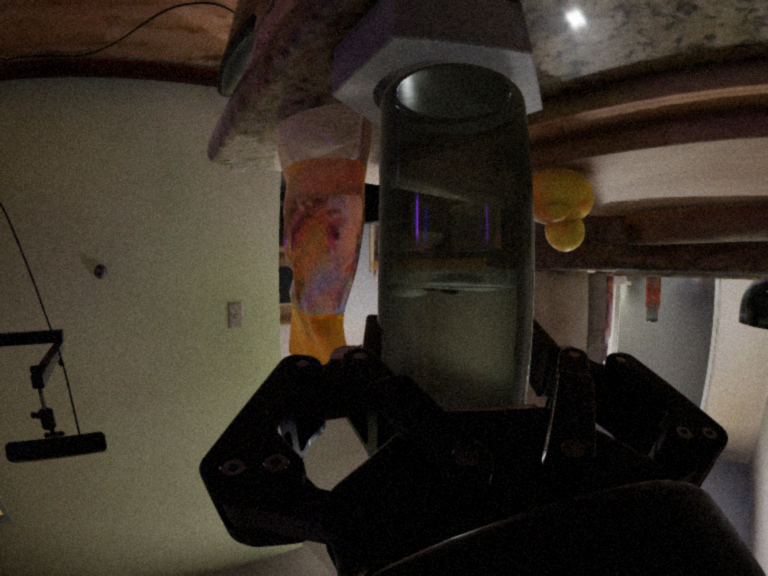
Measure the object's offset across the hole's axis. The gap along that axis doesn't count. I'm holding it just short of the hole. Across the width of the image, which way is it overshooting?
To the right.

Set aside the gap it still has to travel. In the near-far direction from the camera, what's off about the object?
It's too near the camera.

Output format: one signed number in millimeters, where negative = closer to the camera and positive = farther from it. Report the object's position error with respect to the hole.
-9.7
